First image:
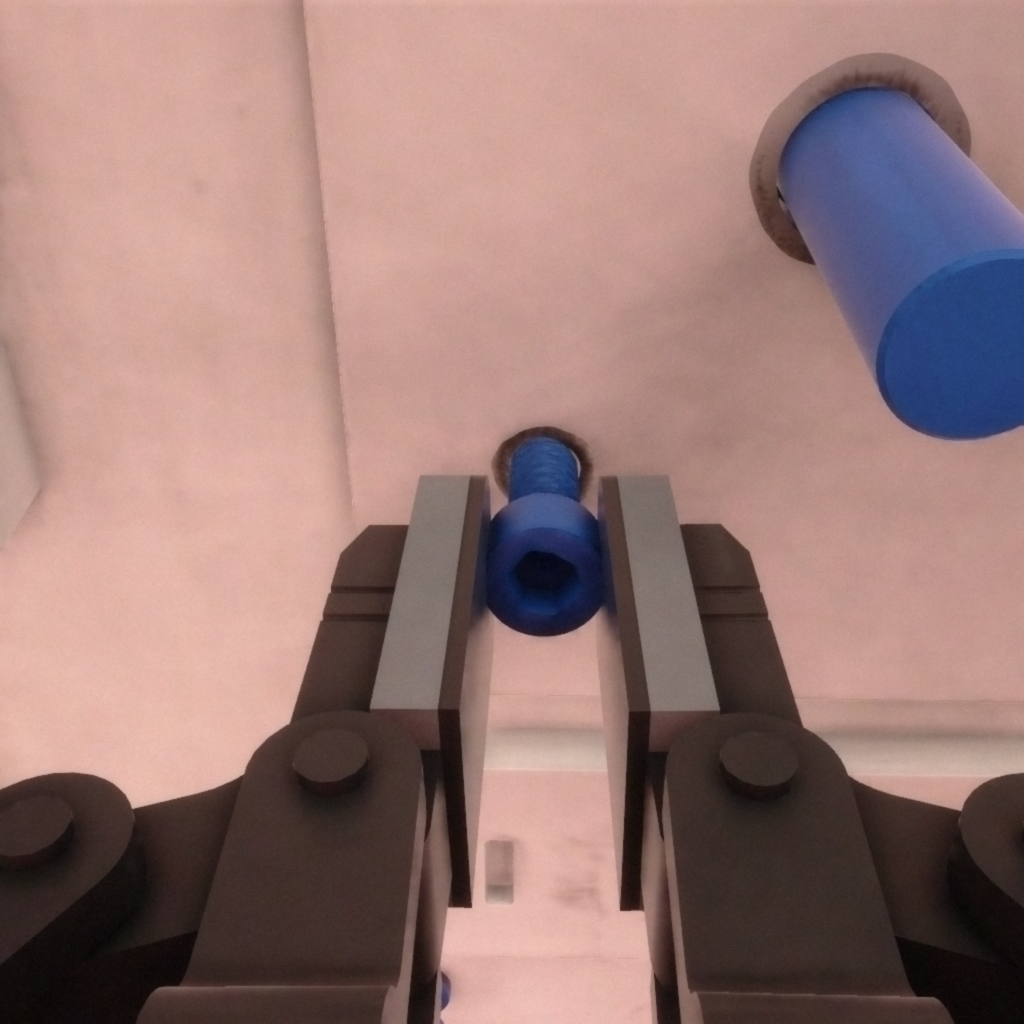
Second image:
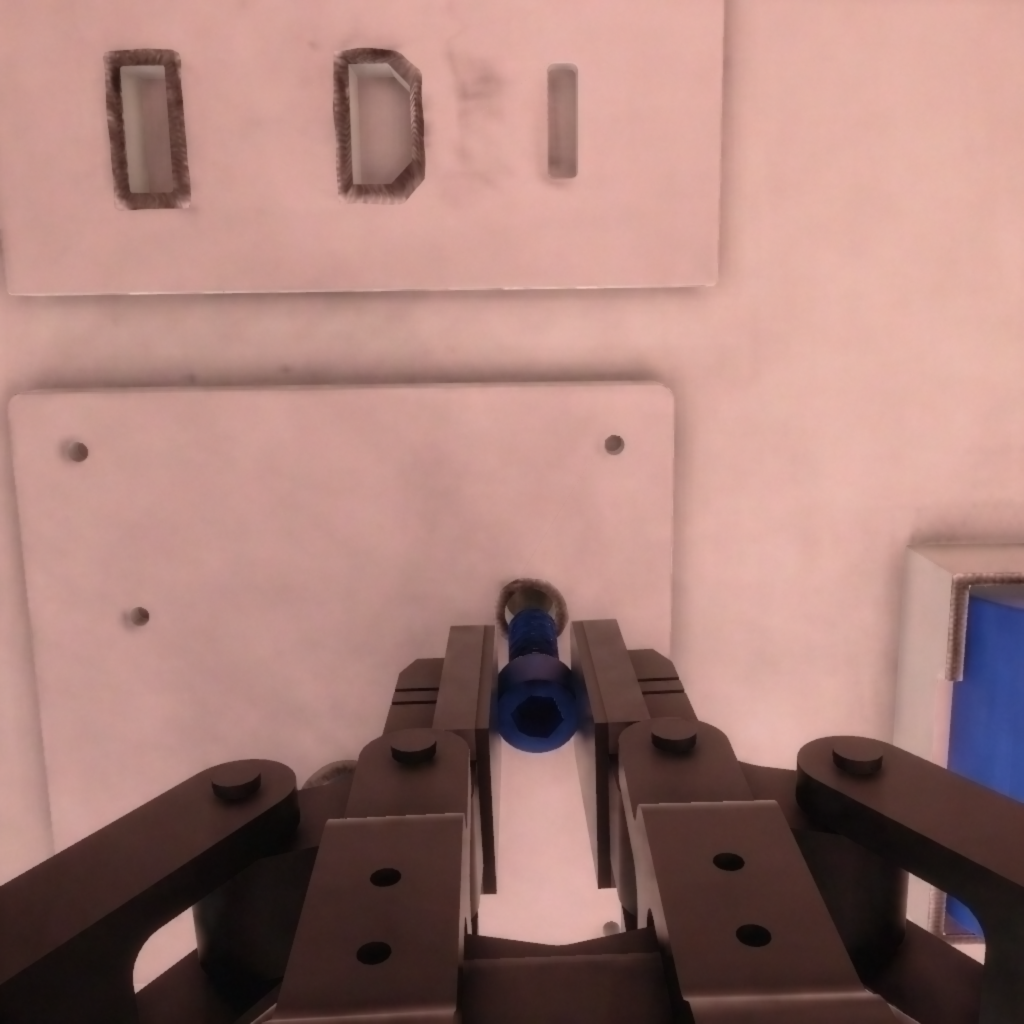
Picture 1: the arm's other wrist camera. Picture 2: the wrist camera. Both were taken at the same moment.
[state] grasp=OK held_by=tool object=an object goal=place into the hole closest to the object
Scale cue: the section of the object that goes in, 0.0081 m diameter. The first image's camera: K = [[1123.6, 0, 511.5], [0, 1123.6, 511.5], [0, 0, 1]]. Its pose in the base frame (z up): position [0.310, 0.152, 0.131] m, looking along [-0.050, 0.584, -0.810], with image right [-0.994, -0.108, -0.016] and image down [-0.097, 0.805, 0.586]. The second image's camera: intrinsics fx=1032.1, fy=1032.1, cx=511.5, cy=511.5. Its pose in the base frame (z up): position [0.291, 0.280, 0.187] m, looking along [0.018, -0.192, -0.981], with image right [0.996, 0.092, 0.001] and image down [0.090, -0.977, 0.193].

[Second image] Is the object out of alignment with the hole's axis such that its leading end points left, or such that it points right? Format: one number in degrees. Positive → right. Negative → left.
0
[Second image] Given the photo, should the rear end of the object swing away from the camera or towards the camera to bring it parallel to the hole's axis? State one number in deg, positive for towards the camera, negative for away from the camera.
10
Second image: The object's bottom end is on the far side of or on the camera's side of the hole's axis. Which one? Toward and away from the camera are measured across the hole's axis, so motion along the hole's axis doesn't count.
Far side
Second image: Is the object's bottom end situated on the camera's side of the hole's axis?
No
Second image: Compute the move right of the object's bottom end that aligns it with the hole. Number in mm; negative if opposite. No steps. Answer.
-0.1
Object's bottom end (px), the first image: [543, 468]
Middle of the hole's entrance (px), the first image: [544, 470]
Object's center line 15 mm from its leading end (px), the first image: [544, 524]
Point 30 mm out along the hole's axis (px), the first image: [546, 633]
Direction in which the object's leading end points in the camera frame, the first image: [0.02, -0.44, 0.90]
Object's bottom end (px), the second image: [531, 628]
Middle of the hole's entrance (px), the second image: [530, 613]
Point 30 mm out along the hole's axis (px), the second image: [534, 673]
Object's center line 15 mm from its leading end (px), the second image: [534, 672]
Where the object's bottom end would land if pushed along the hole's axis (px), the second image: [531, 624]
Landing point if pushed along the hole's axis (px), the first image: [543, 456]
